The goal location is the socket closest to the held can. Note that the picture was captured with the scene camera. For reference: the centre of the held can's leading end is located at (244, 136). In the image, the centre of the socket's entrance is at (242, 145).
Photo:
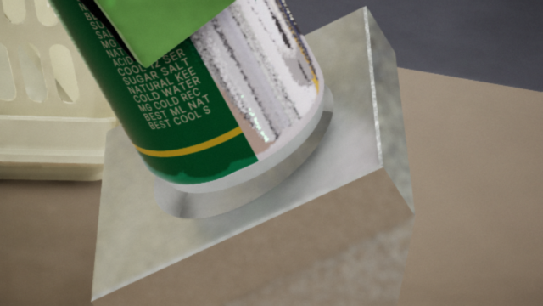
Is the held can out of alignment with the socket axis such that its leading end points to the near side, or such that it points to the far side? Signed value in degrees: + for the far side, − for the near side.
-2
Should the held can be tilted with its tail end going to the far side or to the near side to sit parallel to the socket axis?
Near side
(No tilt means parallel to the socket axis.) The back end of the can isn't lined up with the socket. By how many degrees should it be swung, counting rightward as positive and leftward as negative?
-4°
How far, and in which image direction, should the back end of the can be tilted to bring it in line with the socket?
4° to the left
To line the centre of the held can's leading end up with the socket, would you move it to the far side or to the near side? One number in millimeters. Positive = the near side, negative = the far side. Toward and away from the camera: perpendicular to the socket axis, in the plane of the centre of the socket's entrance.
-3.4
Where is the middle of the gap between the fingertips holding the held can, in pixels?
(66, 6)
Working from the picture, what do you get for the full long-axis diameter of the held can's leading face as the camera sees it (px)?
180 px
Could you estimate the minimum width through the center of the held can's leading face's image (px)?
82 px
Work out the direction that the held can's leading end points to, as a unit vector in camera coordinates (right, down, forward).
[0.43, 0.77, 0.47]
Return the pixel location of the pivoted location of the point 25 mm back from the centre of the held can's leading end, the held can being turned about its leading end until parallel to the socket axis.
(196, 67)
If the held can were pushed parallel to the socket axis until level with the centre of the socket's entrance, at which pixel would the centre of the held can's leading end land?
(250, 146)
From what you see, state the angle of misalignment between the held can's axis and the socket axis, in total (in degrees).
5°
